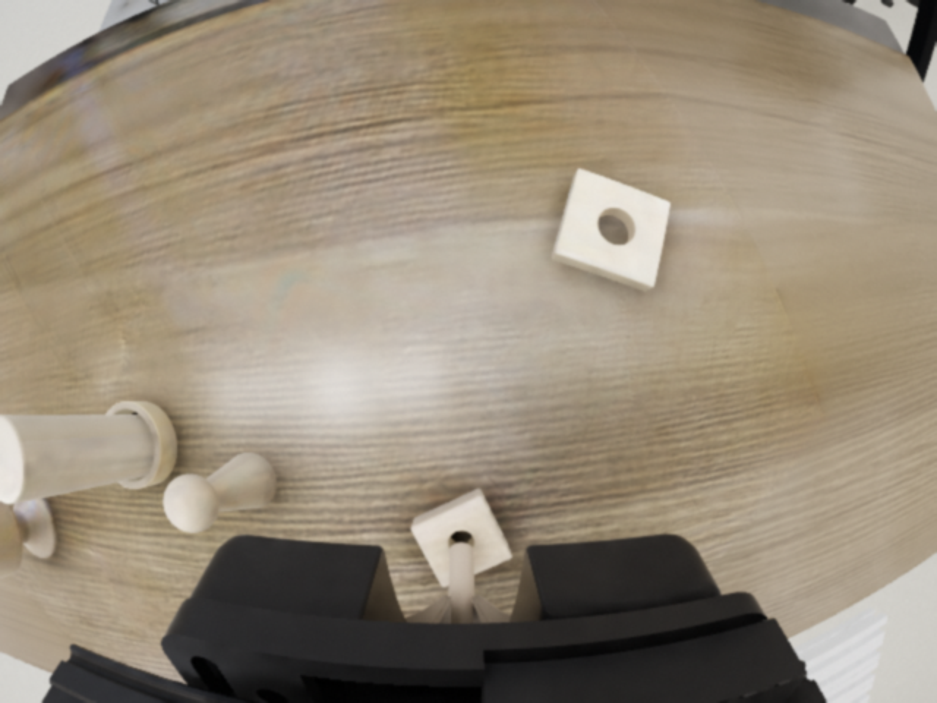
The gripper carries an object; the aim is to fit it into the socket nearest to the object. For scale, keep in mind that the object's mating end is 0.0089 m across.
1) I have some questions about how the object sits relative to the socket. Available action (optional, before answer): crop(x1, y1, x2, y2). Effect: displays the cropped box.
crop(400, 510, 550, 660)
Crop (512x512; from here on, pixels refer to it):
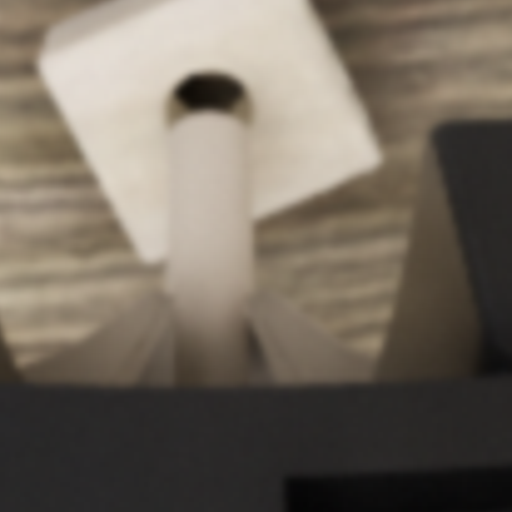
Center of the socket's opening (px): (210, 113)
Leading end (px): (209, 133)
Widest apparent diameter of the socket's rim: 87 px
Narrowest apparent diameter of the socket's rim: 79 px
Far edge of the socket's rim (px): (211, 153)
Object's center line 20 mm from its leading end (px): (208, 284)
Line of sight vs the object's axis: 52 degrees
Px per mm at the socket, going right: 8.9
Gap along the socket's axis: 0.6 cm
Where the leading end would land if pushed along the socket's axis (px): (209, 116)
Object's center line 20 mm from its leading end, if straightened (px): (211, 198)

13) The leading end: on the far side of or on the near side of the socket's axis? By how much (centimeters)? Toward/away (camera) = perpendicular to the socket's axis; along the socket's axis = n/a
0.0 cm

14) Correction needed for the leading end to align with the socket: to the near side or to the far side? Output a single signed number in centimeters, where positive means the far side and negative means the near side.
0.0

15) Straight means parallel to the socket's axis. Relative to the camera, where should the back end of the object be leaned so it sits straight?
Toward the camera

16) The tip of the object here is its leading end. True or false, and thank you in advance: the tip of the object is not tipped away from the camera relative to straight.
True

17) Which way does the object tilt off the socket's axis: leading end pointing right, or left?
Right

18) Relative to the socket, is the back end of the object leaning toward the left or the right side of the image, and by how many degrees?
Toward the left side, 2 degrees
